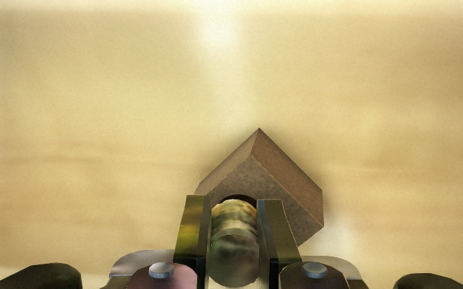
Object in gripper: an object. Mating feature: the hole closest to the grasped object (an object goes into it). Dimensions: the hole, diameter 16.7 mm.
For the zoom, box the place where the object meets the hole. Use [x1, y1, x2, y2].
[160, 109, 340, 289]
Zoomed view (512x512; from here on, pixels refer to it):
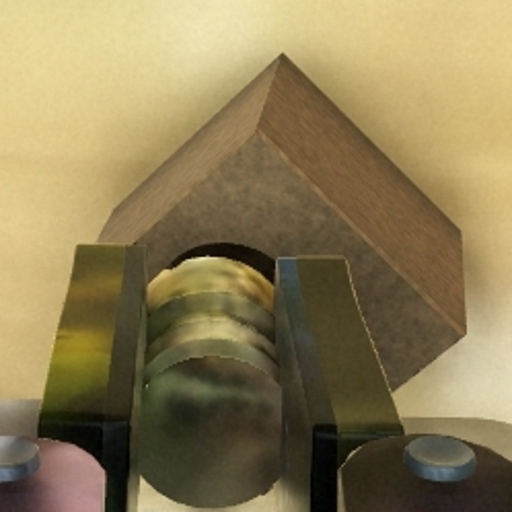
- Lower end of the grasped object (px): (209, 323)
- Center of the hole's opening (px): (227, 314)
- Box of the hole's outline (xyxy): [151, 243, 304, 382]
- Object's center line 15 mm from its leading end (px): (212, 396)
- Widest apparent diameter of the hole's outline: 155 px
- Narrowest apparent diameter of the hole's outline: 138 px
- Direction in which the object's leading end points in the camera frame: [-0.01, -0.28, 0.96]
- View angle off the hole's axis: 27°
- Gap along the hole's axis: 12.4 mm
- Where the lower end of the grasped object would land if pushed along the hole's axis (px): (226, 271)
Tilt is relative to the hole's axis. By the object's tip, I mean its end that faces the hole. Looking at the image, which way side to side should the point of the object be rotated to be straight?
Right
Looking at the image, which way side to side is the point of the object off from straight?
Left
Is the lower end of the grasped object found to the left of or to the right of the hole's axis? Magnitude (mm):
1.5 mm left
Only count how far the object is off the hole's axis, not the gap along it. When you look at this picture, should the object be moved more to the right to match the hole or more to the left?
right
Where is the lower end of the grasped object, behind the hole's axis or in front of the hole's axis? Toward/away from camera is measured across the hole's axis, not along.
In front
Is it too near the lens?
Yes
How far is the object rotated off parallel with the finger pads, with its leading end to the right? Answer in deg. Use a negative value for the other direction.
0
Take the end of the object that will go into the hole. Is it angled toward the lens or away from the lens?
Away from the lens
